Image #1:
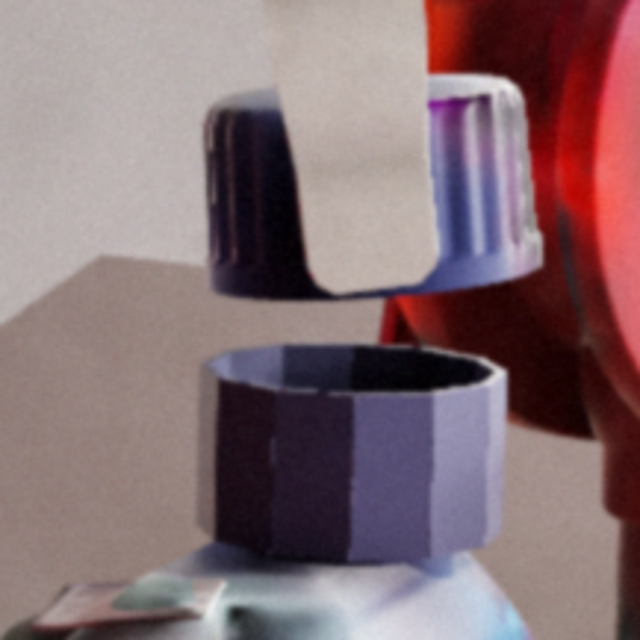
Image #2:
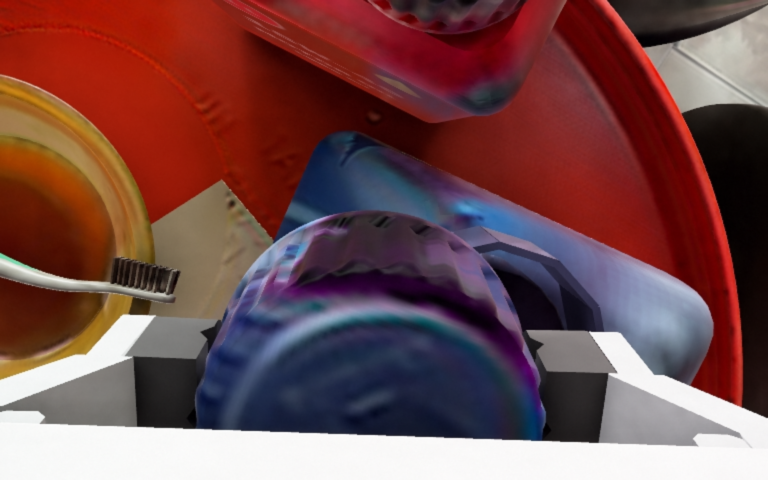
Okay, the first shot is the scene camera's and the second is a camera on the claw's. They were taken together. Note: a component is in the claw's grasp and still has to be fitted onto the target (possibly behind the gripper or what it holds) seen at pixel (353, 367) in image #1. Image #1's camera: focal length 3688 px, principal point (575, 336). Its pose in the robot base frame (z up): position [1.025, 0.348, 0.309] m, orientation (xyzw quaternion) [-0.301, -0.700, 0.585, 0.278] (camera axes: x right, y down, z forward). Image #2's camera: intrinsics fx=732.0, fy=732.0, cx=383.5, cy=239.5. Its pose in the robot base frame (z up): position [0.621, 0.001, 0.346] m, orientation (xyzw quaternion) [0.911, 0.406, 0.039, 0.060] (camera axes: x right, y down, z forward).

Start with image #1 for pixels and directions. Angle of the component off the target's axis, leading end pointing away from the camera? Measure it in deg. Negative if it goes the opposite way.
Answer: 0
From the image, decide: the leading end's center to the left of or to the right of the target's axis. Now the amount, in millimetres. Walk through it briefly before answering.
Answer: Leading end at (375, 273), target at (353, 367)
Gap along the axis ≈ 10.2 mm
Pushed straight on, it lands at (373, 342)
Its miss has a component of 19.2 px to the right
Scale that way ≈ 7.05 px/mm
Offset = 19.2 / 7.05 = 2.7 mm
=> 2.7 mm right
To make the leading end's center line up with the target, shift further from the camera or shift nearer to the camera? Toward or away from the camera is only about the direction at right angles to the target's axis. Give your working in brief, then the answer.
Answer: Image #1: leading end at (375, 273), target at (353, 367)
Image #2: leading end at (371, 356), target at (491, 360)
Let g be the gap along the axis, d the offset away from image #1's camera, and s the offset to the right in image #1
s ≈ 2.7 mm
In image #1 it looks 13.7 mm out along the axis: 0.99 g + 0.17 d = 13.7
In image #2 it looks -16.7 mm across the axis (right is positive): -0.84 d + 0.54 s = -16.7
Solving: g = 10.1 mm, d = 21.6 mm
=> nearer
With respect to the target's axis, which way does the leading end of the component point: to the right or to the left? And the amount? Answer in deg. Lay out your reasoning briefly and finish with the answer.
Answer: Leading end at (375, 273)
10 mm back along its center line: (370, 204)
If it were straight, that would be at (377, 204)
The difference has a component of 7.0 px to the left
At about 6.95 px/mm, that's 7.0 / 6.95 = 1.0 mm
Its rear end leans asin(1.0 / 10) = 6° that way, so its leading end points to the right
=> 6° right
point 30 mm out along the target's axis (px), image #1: (359, 153)
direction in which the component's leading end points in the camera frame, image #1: [0.06, 0.98, 0.16]
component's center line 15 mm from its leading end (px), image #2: (370, 397)
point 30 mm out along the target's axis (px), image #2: (528, 427)
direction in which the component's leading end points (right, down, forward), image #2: [-0.01, -0.24, 0.97]
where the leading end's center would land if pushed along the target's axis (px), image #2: (370, 339)
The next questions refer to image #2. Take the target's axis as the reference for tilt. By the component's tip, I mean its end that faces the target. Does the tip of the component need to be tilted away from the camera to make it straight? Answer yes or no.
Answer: yes
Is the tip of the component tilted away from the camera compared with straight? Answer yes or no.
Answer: no
